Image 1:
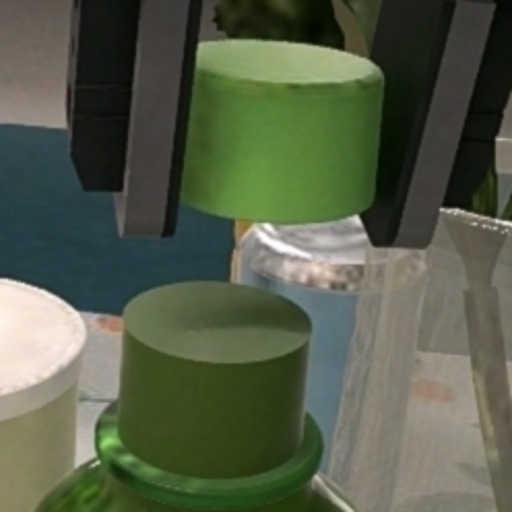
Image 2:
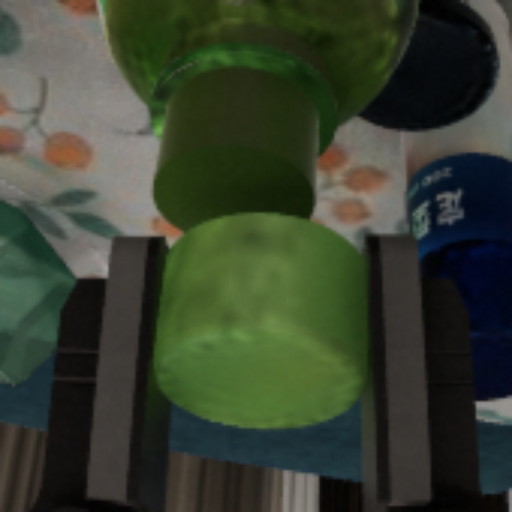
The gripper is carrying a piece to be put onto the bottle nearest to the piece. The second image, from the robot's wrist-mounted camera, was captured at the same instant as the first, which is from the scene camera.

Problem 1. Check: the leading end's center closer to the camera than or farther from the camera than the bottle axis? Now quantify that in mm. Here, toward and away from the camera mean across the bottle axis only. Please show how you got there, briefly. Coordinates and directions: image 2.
Image 2: leading end at [266, 276], bottle at [233, 199]
Image 1: leading end at [267, 189], bottle at [217, 319]
Let g be the gap along the axis, d the offset away from image 2's camera, and s the offset to the right in image 2
s ≈ 6.0 mm
In image 2 it looks 10.4 mm out along the axis: 0.78 g + 0.62 d - 0.02 s = 10.4
In image 1 it looks 18.1 mm out along the axis: 0.91 g - 0.42 d + 0.04 s = 18.1
Solving: g = 17.4 mm, d = -4.9 mm
So: 4.9 mm closer
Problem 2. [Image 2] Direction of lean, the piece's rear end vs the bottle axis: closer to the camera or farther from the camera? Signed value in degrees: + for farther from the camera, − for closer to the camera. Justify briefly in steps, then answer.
Leading end at [266, 276]
10 mm back along its center line: [262, 335]
If it were straight, that would be at [262, 336]
The difference has a component of 0.8 px closer to the camera
At about 3.6 px/mm, that's 0.8 / 3.6 = 0.2 mm
Its rear end leans asin(0.2 / 10) = 1° that way, so its leading end points farther from the camera
So: -1
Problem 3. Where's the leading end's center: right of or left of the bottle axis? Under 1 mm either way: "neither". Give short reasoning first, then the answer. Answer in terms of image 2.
Leading end at [266, 276], bottle at [233, 199]
Gap along the axis ≈ 17.4 mm
Pushed straight on, it lands at [273, 183]
Its miss has a component of 38.5 px right
Scale that way ≈ 6.4 px/mm
Offset = 38.5 / 6.4 = 6.0 mm
So: right
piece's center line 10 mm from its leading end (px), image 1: [273, 118]
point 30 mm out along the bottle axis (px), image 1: [233, 108]
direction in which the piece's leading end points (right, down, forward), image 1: [-0.07, 0.95, 0.30]
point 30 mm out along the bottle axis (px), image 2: [215, 365]
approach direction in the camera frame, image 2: [0.06, -0.85, 0.52]
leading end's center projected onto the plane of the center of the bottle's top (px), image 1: [257, 305]
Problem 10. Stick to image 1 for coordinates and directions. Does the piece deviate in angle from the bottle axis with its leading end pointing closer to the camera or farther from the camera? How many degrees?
1° closer
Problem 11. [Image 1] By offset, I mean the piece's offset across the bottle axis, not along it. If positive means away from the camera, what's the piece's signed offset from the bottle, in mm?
+5.7 mm
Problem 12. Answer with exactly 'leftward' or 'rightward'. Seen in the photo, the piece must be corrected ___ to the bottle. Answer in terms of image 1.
leftward
